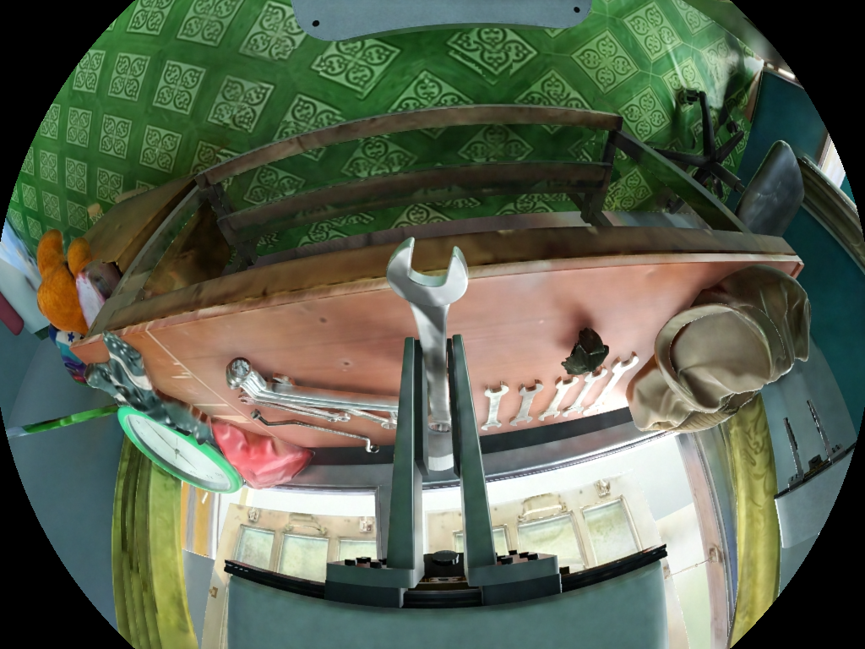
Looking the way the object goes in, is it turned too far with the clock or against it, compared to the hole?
With it
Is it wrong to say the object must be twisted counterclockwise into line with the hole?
No
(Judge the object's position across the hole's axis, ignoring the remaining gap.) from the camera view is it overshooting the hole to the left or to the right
to the right
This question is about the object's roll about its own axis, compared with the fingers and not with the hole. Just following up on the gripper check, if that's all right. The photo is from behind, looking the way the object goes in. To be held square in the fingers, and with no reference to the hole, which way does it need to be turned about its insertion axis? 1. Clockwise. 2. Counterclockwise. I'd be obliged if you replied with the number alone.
2
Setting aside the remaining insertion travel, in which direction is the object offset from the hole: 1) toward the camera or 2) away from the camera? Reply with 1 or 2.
1
